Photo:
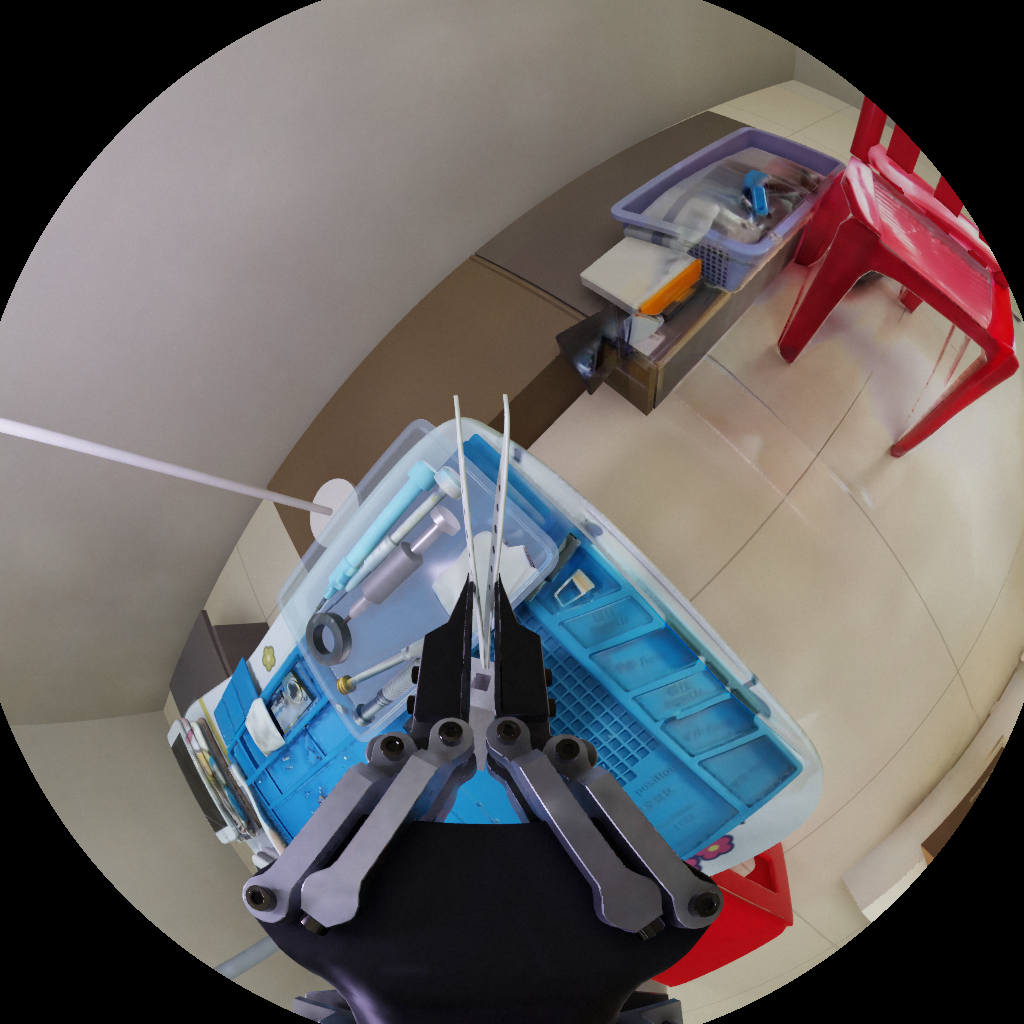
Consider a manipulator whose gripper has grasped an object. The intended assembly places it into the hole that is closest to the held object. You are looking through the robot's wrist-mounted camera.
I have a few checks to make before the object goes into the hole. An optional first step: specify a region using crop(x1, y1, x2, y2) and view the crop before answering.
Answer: crop(400, 590, 530, 720)
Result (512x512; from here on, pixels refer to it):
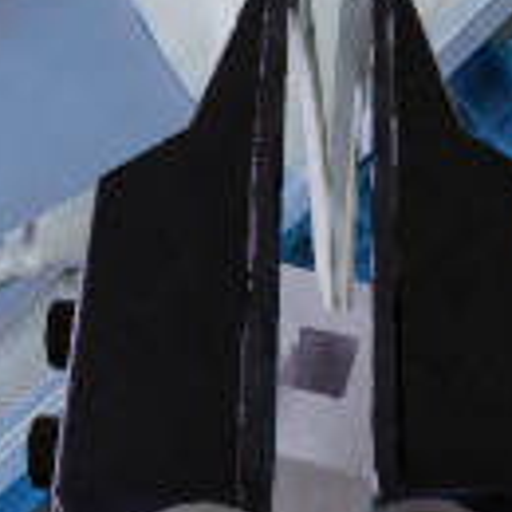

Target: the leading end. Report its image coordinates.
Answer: (333, 286)

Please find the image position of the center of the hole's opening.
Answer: (320, 361)

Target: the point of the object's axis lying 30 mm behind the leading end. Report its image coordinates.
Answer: (331, 87)

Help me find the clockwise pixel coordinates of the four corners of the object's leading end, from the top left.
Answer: (314, 263), (340, 259), (354, 309), (327, 313)

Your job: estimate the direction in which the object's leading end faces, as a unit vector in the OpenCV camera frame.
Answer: [-0.04, 0.90, 0.44]

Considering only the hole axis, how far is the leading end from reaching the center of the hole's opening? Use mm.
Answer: 11.6 mm

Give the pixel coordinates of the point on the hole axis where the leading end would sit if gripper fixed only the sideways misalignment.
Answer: (331, 286)

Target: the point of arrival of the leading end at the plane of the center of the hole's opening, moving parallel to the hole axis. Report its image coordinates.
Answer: (322, 361)

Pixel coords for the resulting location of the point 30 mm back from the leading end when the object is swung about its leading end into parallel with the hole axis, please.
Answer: (367, 60)

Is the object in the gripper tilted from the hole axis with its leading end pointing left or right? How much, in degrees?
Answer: right, 6°

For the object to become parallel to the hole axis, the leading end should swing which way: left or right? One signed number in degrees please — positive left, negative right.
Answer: +6

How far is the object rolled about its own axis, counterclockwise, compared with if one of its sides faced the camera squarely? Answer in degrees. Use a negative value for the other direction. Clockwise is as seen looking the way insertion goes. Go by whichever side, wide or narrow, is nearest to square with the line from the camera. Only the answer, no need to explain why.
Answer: +10

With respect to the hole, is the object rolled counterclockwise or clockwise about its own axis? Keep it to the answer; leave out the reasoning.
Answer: counterclockwise

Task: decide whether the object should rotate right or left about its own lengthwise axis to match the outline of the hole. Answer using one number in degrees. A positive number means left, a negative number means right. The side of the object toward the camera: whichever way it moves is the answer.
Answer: +24

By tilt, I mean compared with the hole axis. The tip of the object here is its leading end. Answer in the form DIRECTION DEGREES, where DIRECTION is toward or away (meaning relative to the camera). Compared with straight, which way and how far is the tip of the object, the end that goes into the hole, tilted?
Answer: away 10

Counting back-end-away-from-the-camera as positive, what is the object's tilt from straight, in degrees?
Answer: -10 degrees
